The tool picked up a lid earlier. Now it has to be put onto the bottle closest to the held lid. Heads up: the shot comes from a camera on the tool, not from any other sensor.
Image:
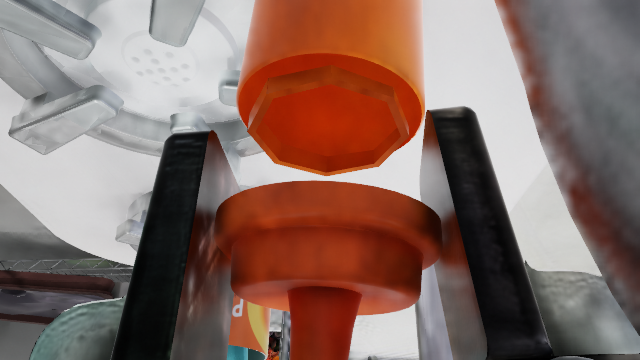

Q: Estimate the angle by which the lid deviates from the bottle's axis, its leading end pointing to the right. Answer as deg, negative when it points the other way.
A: 0
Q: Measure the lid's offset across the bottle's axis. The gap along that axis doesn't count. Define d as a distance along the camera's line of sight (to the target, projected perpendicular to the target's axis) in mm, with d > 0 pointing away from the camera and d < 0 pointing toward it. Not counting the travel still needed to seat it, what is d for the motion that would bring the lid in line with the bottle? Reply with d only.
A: 2.2
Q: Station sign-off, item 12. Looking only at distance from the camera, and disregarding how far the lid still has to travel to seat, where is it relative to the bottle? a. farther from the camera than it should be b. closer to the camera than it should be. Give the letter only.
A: b
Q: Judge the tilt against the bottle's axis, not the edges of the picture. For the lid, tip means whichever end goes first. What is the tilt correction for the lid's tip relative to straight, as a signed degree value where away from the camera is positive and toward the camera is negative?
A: +5°
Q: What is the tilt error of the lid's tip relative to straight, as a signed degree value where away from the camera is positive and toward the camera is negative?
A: -5°
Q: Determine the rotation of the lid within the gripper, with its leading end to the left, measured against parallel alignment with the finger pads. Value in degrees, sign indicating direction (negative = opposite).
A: -4
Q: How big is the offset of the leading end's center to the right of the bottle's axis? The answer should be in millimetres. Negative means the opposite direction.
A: +0.3
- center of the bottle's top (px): (327, 134)
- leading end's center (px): (328, 223)
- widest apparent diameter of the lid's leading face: 224 px
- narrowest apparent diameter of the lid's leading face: 82 px
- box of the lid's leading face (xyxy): [216, 173, 440, 256]
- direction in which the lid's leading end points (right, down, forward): [0.03, -0.90, 0.44]
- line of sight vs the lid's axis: 69°
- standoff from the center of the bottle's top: 19.1 mm
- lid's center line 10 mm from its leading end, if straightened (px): (327, 284)
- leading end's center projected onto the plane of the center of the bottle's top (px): (329, 127)
